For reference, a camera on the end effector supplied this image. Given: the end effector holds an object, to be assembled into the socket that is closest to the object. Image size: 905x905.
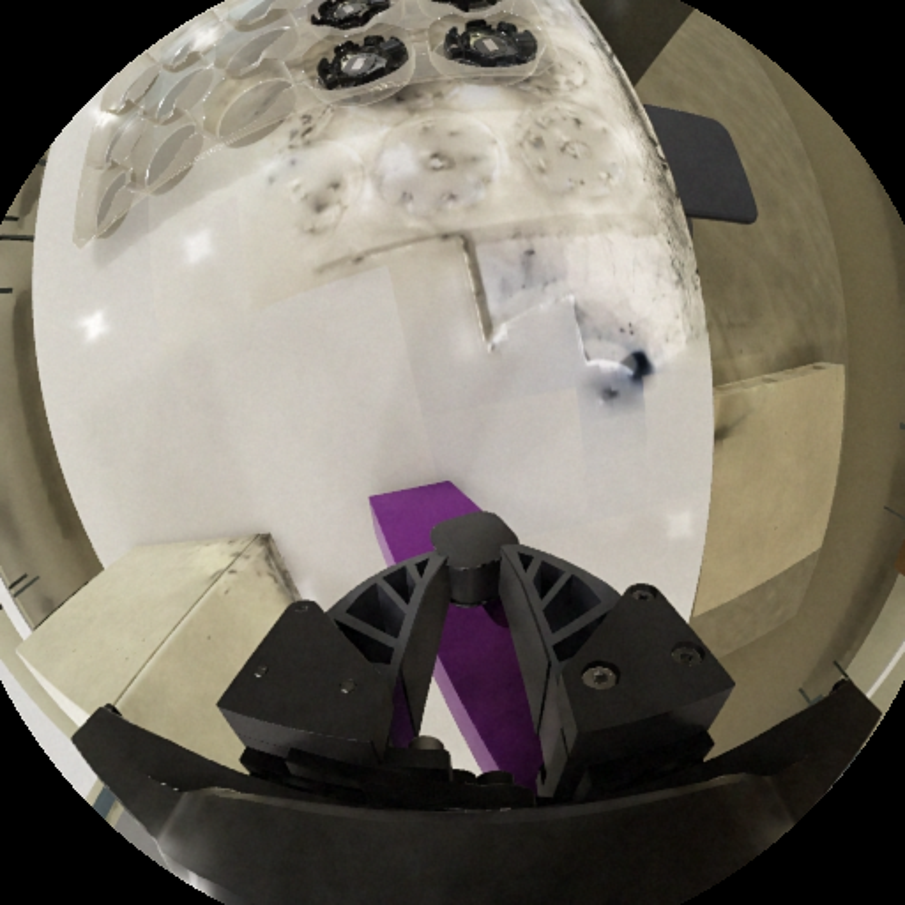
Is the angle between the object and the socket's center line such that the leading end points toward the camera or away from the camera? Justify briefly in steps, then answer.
Leading end at (475, 579)
20 mm back along its center line: (473, 539)
If it were straight, that would be at (472, 533)
The difference has a component of 4.8 px toward the camera
At about 1.5 px/mm, that's 4.8 / 1.5 = 3.2 mm
Its back end leans asin(3.2 / 20) = 9° that way, so its leading end points away from the camera
Answer: Away
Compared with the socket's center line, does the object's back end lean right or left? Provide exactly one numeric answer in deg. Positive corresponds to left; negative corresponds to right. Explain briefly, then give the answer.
Leading end at (475, 579)
20 mm back along its center line: (473, 539)
If it were straight, that would be at (472, 533)
The difference has a component of 1.1 px right
At about 2.91 px/mm, that's 1.1 / 2.91 = 0.4 mm
Its back end leans asin(0.4 / 20) = 1° that way, so its leading end points left
Answer: -1
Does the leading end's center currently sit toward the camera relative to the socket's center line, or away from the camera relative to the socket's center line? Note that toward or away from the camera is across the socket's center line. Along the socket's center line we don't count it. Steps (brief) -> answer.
Leading end at (475, 579), socket at (515, 603)
Gap along the axis ≈ 26.5 mm
Pushed straight in, it lands at (477, 627)
Its miss has a component of 23.6 px toward the camera
Scale that way ≈ 1.55 px/mm
Offset = 23.6 / 1.55 = 15.2 mm
Answer: Toward
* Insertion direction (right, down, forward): [0.07, 0.95, 0.29]
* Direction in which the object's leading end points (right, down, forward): [0.07, 0.90, 0.44]
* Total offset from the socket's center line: 22.2 mm
